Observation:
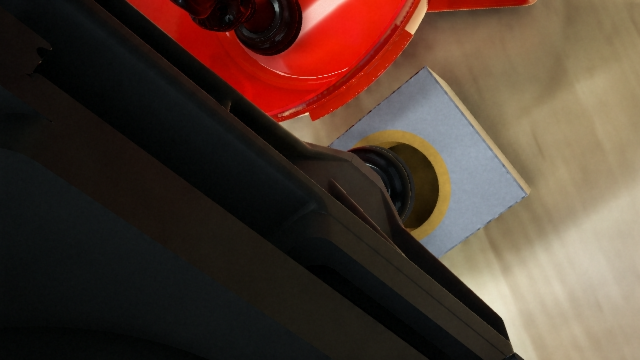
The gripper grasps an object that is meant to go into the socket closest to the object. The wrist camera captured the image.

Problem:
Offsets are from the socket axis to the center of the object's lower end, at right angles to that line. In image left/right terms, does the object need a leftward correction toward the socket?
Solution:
No

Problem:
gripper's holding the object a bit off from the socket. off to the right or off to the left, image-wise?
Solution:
to the left

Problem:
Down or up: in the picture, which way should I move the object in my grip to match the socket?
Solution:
up

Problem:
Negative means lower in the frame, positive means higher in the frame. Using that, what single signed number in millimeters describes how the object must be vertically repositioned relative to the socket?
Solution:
+0.9 mm

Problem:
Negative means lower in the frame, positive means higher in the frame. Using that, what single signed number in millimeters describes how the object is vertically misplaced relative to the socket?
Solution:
-0.9 mm
